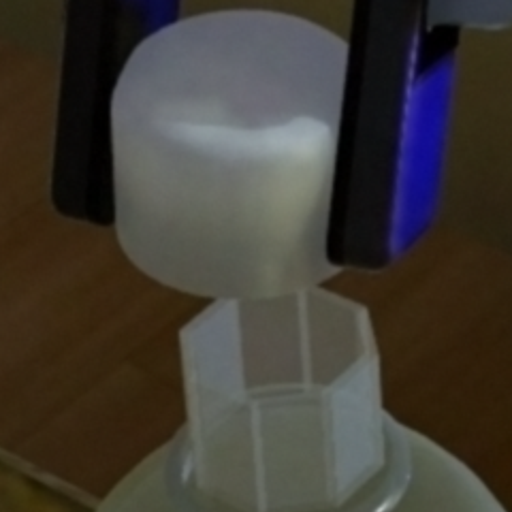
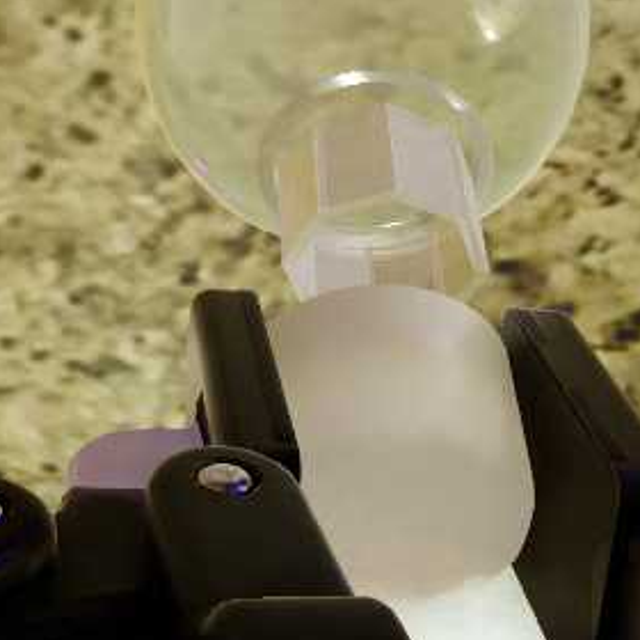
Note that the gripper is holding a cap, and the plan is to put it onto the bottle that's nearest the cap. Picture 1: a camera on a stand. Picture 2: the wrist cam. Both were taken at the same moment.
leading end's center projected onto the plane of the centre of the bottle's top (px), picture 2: [361, 270]
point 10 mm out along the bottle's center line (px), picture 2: [393, 332]
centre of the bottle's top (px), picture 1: [278, 342]
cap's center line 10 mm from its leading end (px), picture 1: [242, 145]
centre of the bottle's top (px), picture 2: [385, 268]
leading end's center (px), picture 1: [245, 219]
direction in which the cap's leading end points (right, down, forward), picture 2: [0.05, -0.61, 0.79]
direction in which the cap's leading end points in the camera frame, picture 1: [0.02, 0.82, 0.57]
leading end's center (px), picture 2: [372, 380]
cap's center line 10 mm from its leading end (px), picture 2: [382, 456]
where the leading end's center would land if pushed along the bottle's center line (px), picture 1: [254, 341]

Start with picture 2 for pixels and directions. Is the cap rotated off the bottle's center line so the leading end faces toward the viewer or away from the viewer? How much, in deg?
toward, 1 degree

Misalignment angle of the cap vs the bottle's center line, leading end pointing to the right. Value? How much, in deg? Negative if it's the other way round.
-1

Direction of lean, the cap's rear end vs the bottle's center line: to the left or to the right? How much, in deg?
right, 1 degree

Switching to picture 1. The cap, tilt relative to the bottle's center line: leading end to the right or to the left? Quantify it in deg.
left, 1 degree
